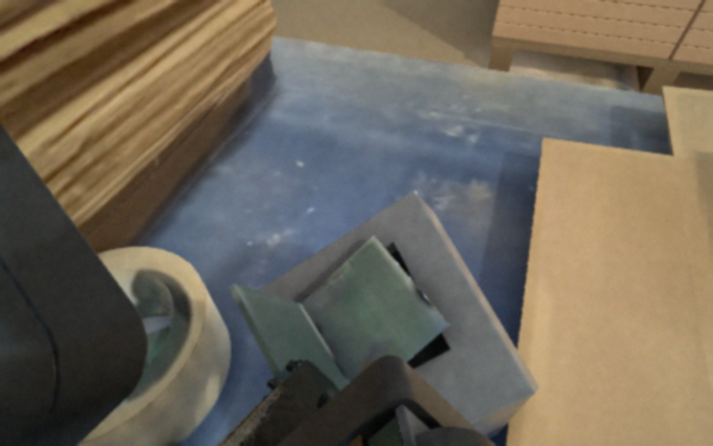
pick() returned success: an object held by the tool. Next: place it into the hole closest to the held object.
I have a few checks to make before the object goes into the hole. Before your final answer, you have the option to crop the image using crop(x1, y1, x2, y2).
crop(270, 186, 530, 446)
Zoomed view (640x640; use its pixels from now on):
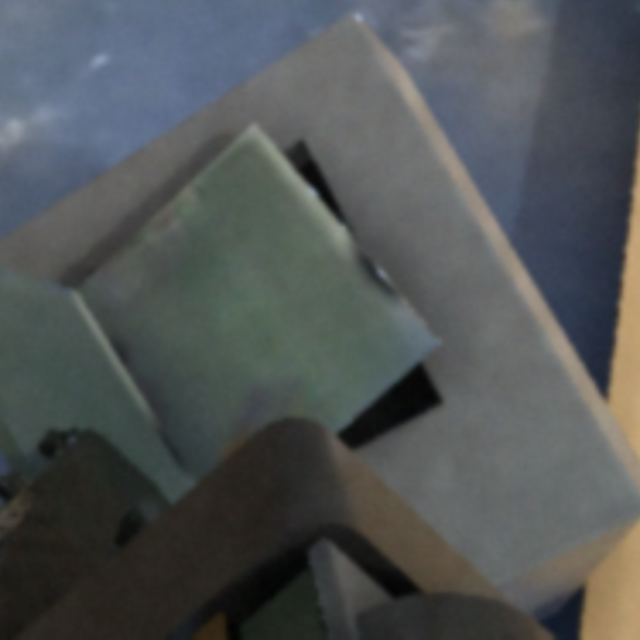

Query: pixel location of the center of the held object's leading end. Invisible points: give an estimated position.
(241, 320)

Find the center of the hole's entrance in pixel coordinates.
(250, 330)

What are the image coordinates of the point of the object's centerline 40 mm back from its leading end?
(107, 275)

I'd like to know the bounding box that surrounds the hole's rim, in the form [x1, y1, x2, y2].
[89, 138, 443, 535]

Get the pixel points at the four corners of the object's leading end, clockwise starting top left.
(73, 300), (260, 126), (440, 343), (219, 537)

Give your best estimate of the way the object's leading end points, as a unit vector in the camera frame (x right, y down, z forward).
[0.43, 0.32, 0.84]

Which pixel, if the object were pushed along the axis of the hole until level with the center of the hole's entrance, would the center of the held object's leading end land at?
(252, 322)

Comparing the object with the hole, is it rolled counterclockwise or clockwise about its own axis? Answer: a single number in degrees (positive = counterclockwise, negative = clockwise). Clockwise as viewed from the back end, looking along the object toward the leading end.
12.2

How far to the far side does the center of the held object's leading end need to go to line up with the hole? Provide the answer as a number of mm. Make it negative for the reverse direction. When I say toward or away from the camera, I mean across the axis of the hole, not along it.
0

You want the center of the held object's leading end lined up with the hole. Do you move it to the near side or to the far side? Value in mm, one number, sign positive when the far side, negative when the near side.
0
